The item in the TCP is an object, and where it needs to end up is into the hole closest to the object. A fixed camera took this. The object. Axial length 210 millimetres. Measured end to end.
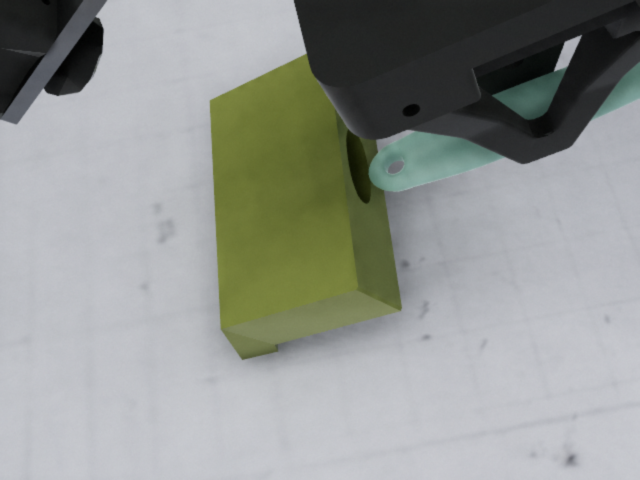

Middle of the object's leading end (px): (369,177)
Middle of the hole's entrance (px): (358,165)
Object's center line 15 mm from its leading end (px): (419,157)
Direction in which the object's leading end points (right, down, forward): [-0.90, 0.35, 0.26]
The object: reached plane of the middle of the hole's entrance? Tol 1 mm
Yes
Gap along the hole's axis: 0.1 mm
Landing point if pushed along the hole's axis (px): (369,178)
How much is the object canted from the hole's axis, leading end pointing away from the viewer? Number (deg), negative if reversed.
-12
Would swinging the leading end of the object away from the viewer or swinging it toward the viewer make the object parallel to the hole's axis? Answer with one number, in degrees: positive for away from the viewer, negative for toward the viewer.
12
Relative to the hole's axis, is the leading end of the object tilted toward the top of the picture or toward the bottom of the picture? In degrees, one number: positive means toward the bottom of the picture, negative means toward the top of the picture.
2
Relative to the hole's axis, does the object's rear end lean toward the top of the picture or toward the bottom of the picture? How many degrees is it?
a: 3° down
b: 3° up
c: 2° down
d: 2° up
d
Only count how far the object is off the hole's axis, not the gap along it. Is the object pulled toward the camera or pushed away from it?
pushed
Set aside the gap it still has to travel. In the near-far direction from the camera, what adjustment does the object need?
Move it nearer the camera.
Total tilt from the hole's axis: 12°
